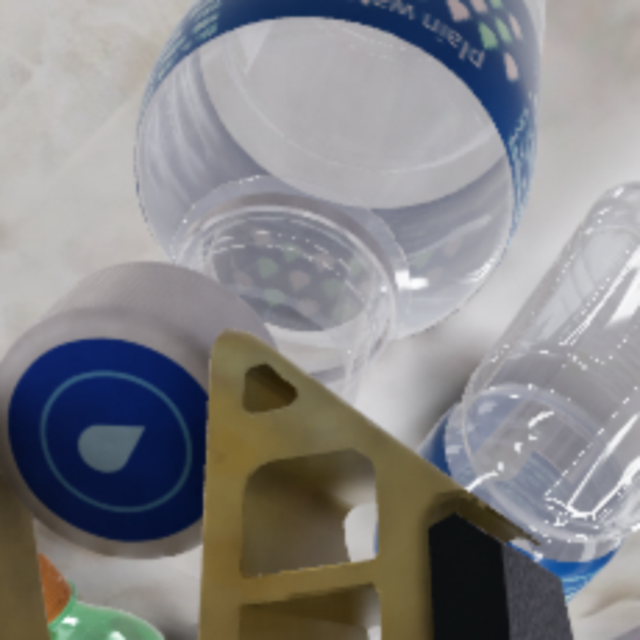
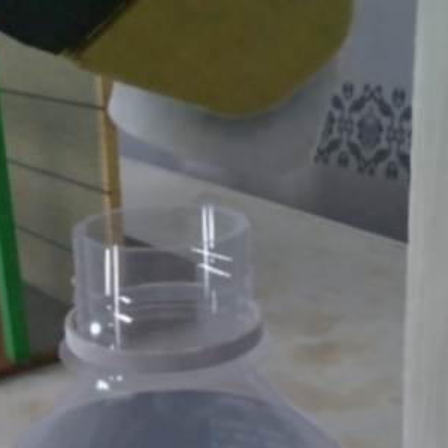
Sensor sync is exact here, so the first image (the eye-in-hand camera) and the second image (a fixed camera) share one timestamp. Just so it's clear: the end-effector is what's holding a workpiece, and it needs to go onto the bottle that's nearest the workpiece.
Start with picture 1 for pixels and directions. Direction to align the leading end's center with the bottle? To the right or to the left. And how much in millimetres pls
Right, 10.0 mm
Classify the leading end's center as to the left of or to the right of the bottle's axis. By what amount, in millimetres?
Left, 10.0 mm
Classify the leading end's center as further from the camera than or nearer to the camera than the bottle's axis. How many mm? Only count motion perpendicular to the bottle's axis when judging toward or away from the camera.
Nearer, 2.4 mm
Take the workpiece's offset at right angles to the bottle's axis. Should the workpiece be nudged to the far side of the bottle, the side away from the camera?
Yes
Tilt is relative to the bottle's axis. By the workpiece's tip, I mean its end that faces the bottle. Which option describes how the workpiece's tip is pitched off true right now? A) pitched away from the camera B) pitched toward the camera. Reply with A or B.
A
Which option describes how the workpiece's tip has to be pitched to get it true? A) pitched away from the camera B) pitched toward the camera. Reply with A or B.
B
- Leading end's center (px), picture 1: (157, 386)
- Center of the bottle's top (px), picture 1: (255, 370)
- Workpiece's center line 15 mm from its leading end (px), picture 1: (115, 442)
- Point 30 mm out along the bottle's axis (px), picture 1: (185, 547)
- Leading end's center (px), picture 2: (210, 133)
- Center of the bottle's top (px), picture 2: (159, 224)
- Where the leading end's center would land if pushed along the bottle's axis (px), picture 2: (212, 211)
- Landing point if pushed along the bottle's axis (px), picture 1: (185, 326)
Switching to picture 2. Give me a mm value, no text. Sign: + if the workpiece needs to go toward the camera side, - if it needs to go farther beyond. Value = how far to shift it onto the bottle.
6.6
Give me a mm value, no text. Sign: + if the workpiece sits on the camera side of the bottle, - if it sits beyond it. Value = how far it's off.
-6.6
